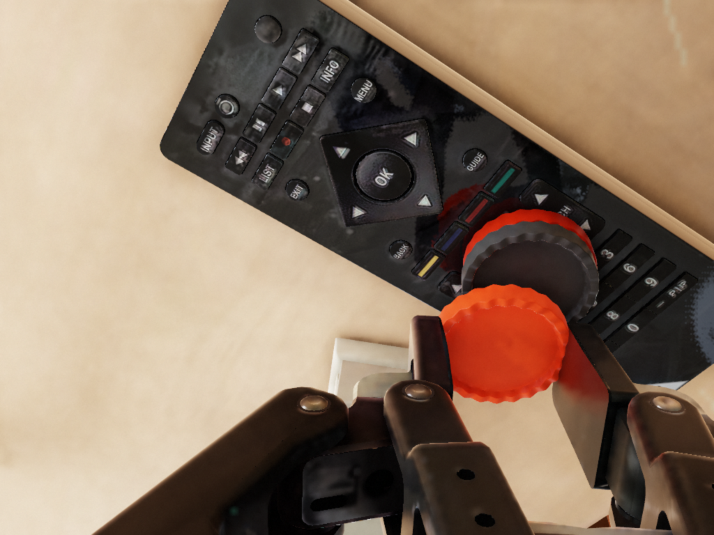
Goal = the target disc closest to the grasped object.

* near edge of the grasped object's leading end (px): (489, 284)
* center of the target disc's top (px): (529, 290)
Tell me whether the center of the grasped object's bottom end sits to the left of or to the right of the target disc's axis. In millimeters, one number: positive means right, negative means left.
-9
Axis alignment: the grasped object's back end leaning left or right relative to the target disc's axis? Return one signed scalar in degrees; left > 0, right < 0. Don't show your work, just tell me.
-3
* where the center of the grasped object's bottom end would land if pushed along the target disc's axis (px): (495, 314)
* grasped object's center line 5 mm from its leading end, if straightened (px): (499, 351)
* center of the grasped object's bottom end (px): (497, 337)
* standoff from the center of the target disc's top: 9 mm
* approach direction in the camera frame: [0.09, -0.58, 0.81]
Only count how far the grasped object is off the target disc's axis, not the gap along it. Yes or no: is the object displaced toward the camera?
No
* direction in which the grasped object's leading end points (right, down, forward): [0.05, -0.58, 0.82]
